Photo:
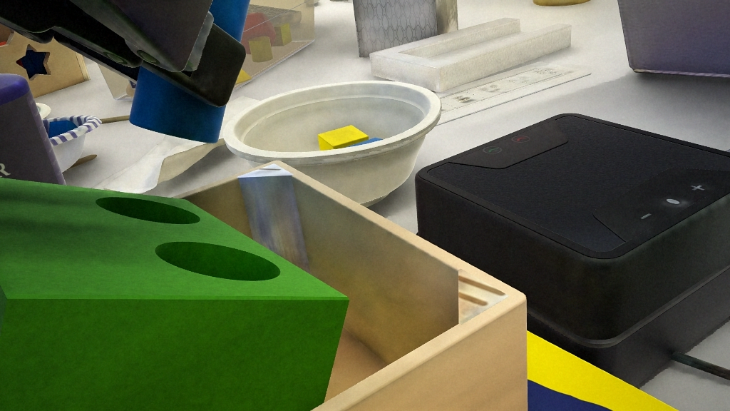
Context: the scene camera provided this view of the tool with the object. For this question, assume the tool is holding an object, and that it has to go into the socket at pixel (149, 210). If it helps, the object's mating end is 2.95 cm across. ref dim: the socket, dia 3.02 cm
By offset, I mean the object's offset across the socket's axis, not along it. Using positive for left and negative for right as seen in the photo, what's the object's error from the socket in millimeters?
-2.5 mm

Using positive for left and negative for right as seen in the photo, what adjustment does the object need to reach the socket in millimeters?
+2.5 mm

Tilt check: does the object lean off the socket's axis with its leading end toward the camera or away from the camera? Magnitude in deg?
0°

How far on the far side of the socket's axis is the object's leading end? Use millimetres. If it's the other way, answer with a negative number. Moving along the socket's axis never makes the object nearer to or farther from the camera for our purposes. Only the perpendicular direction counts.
27.0

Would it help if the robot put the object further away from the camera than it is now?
No
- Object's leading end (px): x=173, y=133
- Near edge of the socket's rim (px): x=146, y=220
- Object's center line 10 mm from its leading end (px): x=180, y=104
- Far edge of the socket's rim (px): x=151, y=200
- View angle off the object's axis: 86°
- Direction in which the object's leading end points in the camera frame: [-0.25, 0.96, 0.11]
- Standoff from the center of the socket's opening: 22.1 mm
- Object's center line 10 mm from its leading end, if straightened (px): x=179, y=104
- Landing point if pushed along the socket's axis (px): x=160, y=196
